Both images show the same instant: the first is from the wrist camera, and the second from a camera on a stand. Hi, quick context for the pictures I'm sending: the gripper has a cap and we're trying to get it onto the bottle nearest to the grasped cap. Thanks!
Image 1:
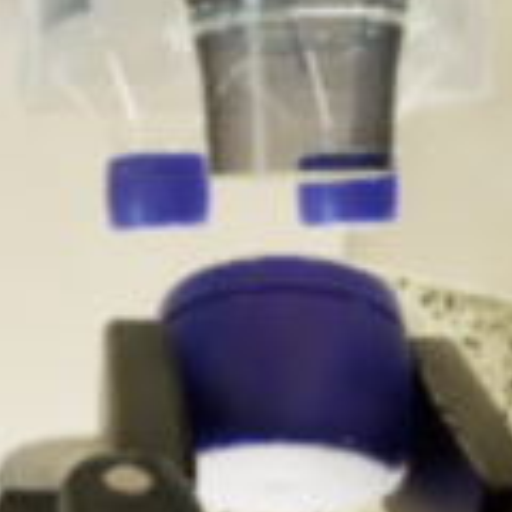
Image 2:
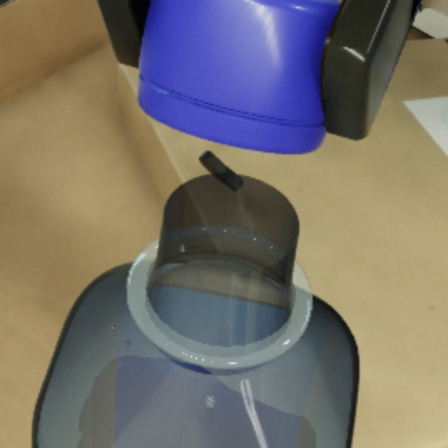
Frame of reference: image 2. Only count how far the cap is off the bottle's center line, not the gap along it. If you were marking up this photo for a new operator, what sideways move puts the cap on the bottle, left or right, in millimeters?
Right, 2 mm

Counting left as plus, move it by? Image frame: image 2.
-2 mm

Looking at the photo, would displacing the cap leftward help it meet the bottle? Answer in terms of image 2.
No

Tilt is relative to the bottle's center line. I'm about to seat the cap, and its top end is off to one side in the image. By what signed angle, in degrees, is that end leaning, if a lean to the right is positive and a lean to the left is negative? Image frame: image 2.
3°

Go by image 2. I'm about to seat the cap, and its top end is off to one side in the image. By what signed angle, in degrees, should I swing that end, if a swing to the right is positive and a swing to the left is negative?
-3°

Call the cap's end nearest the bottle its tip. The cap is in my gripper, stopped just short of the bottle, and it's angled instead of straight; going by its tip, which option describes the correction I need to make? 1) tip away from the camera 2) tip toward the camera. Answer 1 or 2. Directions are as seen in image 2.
1

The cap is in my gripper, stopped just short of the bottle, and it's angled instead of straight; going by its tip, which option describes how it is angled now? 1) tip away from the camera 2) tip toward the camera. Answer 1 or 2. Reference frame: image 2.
2

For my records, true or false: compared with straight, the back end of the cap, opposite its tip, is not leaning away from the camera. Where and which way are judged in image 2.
False

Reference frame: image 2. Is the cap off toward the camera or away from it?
away

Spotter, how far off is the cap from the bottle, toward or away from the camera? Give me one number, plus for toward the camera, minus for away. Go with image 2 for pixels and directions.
-4 mm

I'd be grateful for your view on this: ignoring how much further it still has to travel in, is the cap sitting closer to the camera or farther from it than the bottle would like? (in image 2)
farther
